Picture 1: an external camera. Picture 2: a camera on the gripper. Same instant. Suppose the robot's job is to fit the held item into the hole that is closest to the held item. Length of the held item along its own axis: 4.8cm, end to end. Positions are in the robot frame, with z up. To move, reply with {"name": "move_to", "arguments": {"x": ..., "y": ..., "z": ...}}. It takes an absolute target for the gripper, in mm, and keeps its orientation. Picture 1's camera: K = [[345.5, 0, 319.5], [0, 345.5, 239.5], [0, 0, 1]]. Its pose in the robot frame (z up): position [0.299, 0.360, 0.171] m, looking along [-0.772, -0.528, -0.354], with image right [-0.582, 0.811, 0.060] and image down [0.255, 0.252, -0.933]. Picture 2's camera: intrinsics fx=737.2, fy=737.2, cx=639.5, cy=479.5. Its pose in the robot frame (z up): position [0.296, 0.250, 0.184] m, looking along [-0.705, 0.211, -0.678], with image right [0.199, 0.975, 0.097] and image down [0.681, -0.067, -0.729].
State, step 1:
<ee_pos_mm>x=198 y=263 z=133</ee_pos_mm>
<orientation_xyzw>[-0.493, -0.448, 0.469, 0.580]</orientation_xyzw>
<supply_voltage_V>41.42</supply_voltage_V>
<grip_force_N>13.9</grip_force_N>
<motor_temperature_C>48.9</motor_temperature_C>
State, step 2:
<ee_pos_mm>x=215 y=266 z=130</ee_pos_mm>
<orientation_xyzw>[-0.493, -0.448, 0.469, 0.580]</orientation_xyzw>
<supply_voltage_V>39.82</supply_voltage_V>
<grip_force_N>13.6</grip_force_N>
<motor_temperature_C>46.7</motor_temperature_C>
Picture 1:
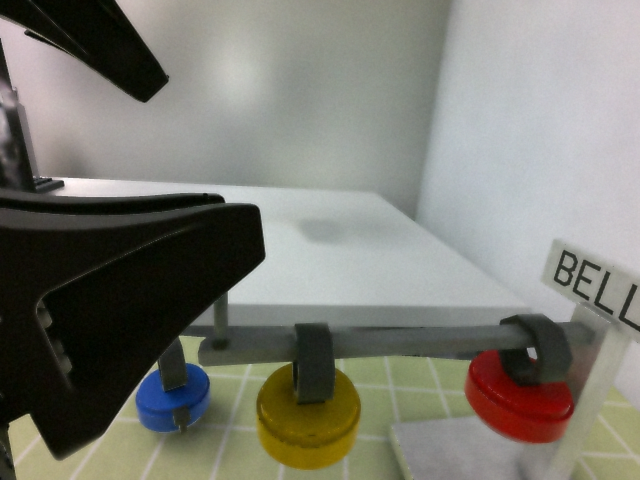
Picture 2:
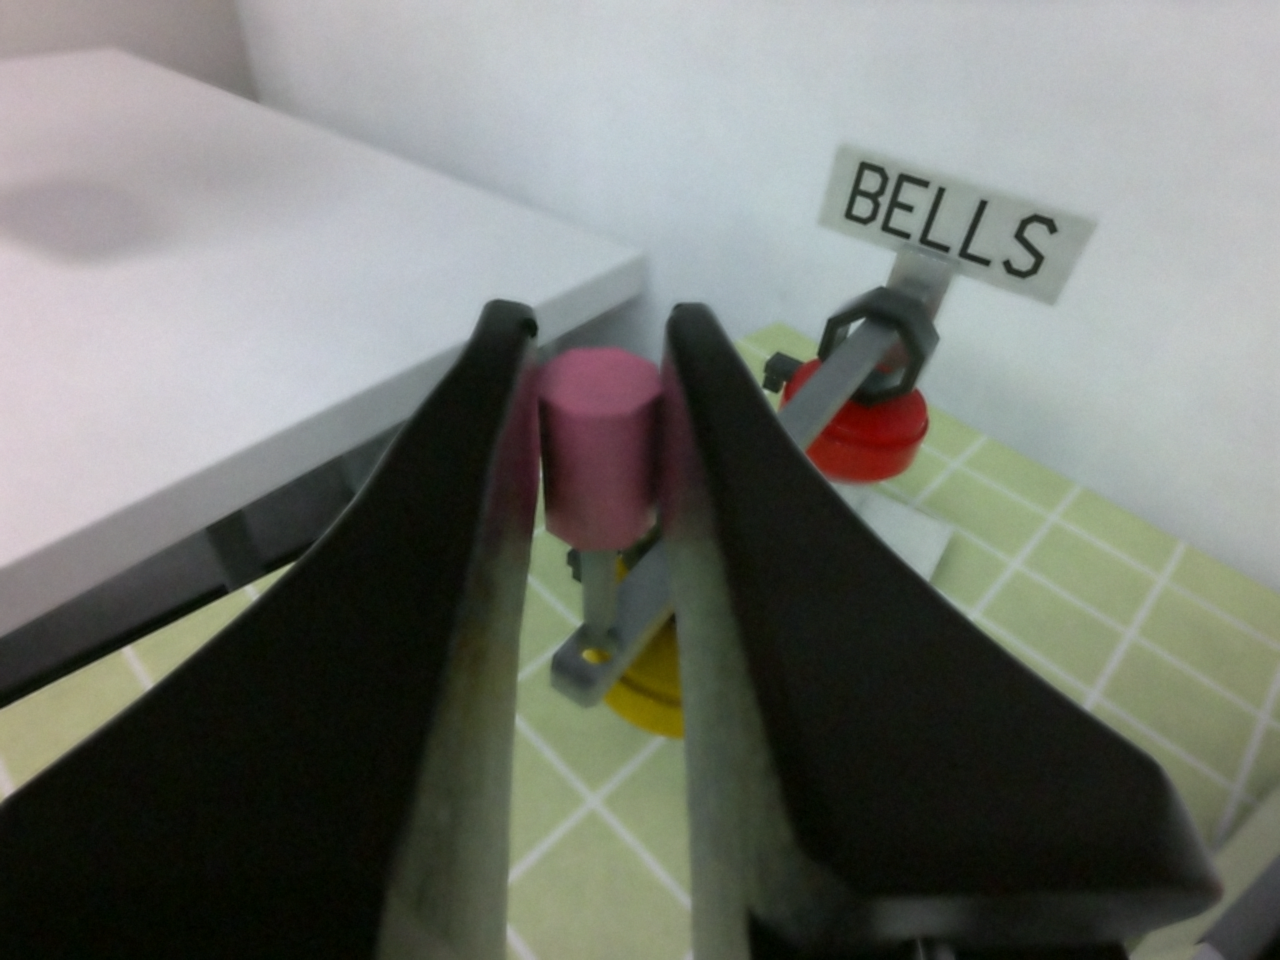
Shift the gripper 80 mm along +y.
{"name": "move_to", "arguments": {"x": 215, "y": 346, "z": 130}}
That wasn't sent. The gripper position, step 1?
x=198 y=263 z=133
